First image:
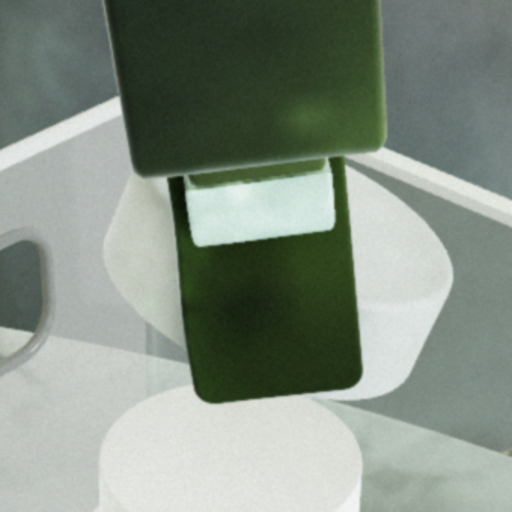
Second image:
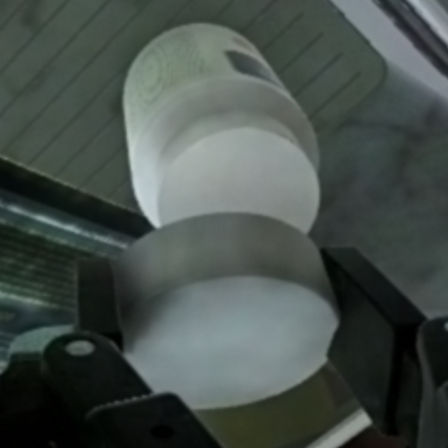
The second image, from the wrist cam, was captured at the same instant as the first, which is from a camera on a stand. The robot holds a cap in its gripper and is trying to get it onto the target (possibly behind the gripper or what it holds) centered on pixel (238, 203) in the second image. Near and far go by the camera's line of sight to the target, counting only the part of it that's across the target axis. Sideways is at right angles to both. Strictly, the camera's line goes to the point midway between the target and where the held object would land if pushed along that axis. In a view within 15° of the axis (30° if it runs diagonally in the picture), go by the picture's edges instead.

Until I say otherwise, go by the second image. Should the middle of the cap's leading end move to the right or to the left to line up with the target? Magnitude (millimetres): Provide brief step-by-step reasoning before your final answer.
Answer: Leading end at (211, 287), target at (238, 203)
Gap along the axis ≈ 36.0 mm
Pushed straight on, it lands at (191, 214)
Its miss has a component of 47.5 px to the left
Scale that way ≈ 4.0 px/mm
Offset = 47.5 / 4.0 = 11.9 mm
=> Right, 11.9 mm
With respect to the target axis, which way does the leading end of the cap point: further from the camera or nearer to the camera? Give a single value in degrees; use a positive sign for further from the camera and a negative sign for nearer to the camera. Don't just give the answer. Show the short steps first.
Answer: If it were straight, the cap would be seen about 32° from end-on
It's seen about 52° from end-on
Its rear end leans 52 - 32 = 20° further from the camera, so its leading end points nearer to the camera
=> -20
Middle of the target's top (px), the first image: (230, 456)
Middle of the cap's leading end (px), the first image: (259, 301)
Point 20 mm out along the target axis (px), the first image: (233, 349)
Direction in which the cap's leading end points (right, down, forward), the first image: [-0.38, 0.84, 0.38]
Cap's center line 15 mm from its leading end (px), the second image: (223, 346)
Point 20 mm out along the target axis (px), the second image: (252, 240)
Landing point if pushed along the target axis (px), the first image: (252, 502)
